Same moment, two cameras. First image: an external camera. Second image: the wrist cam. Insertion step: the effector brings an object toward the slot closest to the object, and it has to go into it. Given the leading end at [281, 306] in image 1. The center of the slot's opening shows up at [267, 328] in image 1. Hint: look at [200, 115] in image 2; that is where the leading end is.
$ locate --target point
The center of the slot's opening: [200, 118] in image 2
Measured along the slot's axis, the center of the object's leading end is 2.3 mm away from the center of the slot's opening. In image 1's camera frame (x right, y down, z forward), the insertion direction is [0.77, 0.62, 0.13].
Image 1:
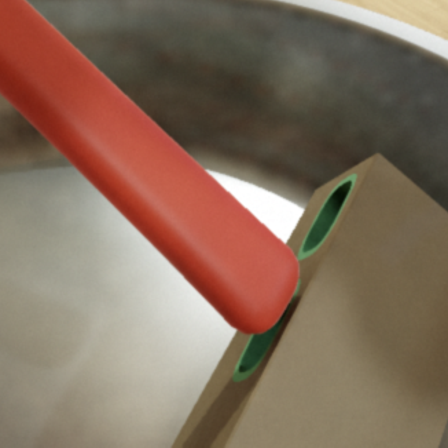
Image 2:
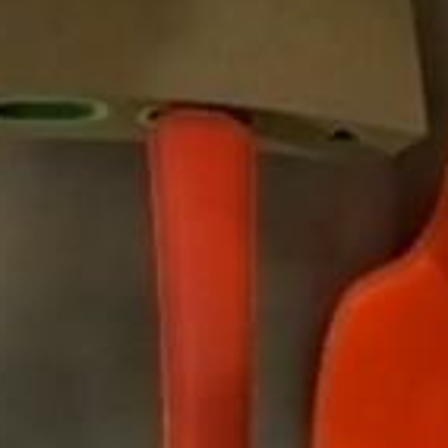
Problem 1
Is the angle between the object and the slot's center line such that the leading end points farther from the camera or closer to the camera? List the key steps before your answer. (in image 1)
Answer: If it were straight, the object would be seen about 71° from end-on
It's seen about 68° from end-on
Its back end leans 71 - 68 = 3° closer to the camera, so its leading end points farther from the camera
=> farther

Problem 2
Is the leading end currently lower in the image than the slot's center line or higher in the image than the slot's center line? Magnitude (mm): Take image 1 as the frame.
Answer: 5.2 mm higher

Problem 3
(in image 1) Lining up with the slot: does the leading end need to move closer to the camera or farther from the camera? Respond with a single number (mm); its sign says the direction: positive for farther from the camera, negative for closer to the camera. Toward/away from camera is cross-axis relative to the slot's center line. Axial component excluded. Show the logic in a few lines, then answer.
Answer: Image 1: leading end at [281, 306], slot at [267, 328]
Image 2: leading end at [200, 115], slot at [200, 118]
Let g be the gap along the axis, d the offset away from image 1's camera, and s the offset downward in image 1
s ≈ -5.2 mm
In image 1 it looks 0.4 mm out along the axis: 0.95 g + 0.33 d + 0.01 s = 0.4
In image 2 it looks 0.1 mm across the axis (right is positive): -0.71 d + 0.71 s = 0.1
Solving: g = 2.3 mm, d = -5.3 mm
=> +5.3
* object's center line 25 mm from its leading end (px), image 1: [191, 218]
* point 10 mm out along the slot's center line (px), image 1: [229, 298]
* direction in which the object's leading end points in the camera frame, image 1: [0.71, 0.68, 0.18]
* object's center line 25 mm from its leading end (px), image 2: [205, 231]
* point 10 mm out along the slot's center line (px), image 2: [203, 163]
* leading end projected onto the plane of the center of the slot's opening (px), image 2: [199, 105]
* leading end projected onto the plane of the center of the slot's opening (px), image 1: [290, 313]

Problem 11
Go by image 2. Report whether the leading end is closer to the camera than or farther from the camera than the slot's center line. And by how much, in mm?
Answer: 7.5 mm closer

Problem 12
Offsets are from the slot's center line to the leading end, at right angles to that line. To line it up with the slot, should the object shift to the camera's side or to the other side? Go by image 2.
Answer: the other side
